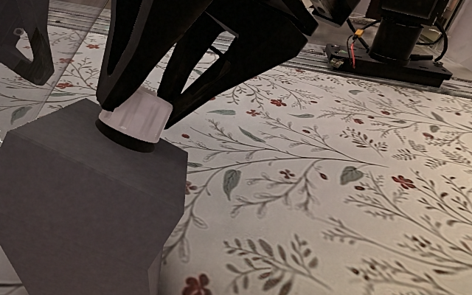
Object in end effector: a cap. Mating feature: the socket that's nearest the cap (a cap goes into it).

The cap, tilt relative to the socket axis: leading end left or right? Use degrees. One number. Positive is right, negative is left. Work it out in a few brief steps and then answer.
Leading end at [129, 129]
20 mm back along its center line: [147, 90]
If it were straight, that would be at [149, 92]
The difference has a component of 3.0 px left
At about 2.32 px/mm, that's 3.0 / 2.32 = 1.3 mm
Its tail end leans asin(1.3 / 20) = 4° that way, so its leading end points right
Answer: +4
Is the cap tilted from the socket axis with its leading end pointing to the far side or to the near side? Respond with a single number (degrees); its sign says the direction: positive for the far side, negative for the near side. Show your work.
If it were straight, the cap would be seen about 71° from end-on
It's seen about 80° from end-on
Its tail end leans 80 - 71 = 9° to the far side, so its leading end points to the near side
Answer: -9
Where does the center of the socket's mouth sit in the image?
[126, 135]
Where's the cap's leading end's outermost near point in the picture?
[126, 134]
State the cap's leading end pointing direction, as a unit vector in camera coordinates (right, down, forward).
[-0.45, 0.89, 0.08]
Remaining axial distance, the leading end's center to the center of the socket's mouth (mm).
3.2 mm
